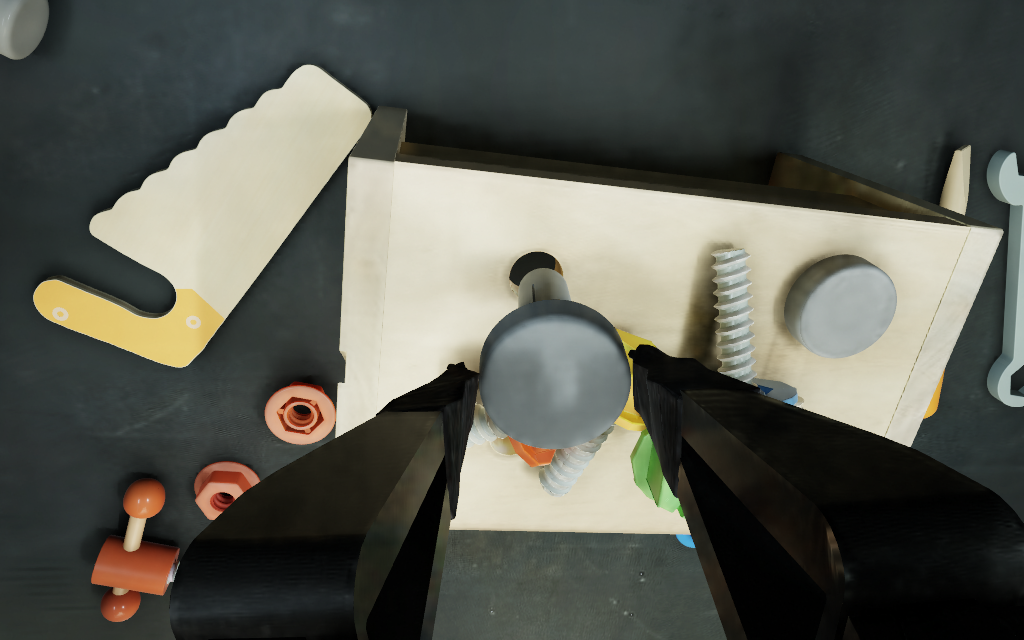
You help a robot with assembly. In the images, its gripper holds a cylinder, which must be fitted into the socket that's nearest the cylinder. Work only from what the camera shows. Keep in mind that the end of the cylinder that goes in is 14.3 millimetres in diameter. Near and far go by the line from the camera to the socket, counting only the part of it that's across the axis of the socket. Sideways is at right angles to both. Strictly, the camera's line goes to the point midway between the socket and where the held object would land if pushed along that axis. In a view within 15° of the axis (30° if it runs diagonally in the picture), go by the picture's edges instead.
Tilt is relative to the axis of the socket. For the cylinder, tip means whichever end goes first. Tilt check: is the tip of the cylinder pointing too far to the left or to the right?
right
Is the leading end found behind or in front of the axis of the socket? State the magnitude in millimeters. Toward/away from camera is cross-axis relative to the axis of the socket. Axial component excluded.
In front, 0.1 mm
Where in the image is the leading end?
(543, 290)
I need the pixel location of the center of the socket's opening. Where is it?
(536, 277)
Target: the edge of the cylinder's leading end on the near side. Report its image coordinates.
(533, 269)
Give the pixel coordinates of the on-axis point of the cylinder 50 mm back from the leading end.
(554, 376)
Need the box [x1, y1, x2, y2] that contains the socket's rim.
[509, 251, 562, 302]
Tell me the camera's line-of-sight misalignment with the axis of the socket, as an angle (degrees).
23 degrees
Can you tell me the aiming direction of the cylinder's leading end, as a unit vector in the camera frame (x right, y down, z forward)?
[-0.01, -0.41, 0.91]
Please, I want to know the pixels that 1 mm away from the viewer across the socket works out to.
3.1
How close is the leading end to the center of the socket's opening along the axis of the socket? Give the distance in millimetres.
11.3 mm
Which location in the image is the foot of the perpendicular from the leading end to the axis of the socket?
(542, 291)
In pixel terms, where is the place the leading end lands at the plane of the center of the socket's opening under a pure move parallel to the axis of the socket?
(536, 277)
